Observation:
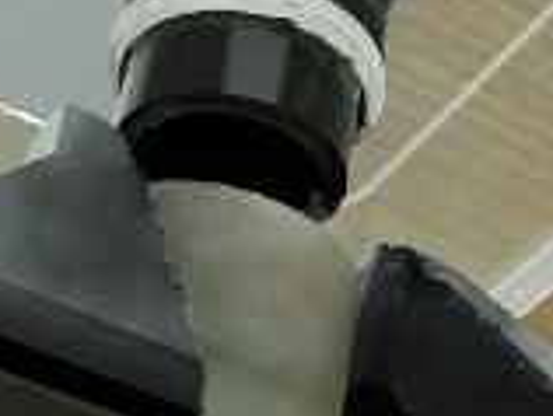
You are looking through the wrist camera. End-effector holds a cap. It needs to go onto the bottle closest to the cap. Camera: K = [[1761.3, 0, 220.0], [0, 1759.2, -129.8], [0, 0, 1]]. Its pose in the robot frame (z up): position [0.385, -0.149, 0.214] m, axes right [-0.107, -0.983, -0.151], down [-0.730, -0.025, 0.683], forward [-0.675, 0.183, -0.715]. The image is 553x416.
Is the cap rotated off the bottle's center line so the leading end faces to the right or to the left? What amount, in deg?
right, 1°
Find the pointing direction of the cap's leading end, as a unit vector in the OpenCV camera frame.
[0.16, -0.68, 0.72]
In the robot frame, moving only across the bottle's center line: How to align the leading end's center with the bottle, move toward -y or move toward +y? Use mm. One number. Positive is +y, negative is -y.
-1
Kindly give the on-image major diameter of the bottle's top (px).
243 px
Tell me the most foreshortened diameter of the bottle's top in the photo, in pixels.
145 px
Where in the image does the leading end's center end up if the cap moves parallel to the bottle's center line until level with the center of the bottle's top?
[224, 191]
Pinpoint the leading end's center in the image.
[209, 272]
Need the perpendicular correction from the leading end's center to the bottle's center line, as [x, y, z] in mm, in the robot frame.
[2.9, -0.5, 0.0]
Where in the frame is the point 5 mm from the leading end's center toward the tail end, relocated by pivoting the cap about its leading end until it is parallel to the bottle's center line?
[201, 316]
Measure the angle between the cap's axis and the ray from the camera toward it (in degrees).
57°
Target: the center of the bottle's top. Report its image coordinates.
[226, 174]
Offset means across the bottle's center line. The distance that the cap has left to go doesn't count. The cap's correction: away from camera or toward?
Toward the camera.
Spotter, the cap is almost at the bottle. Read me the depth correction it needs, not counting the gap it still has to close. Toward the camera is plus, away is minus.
+3 mm
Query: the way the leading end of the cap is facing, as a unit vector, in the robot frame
[-0.01, -0.01, -1.00]
